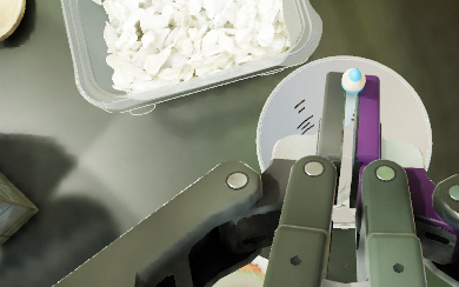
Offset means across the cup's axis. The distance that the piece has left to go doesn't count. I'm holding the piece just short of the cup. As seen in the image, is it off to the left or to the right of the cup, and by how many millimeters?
To the left, 2 mm
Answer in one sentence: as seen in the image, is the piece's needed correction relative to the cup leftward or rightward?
Its needed correction is rightward.
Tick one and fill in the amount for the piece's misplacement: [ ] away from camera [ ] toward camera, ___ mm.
Away from camera, 10 mm
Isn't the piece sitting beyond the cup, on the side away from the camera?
Yes
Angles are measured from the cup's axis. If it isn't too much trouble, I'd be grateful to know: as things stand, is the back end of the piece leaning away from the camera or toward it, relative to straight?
Toward
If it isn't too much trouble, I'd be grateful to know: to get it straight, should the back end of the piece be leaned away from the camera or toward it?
Away
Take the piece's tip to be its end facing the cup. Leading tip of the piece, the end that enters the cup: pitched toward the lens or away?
Away
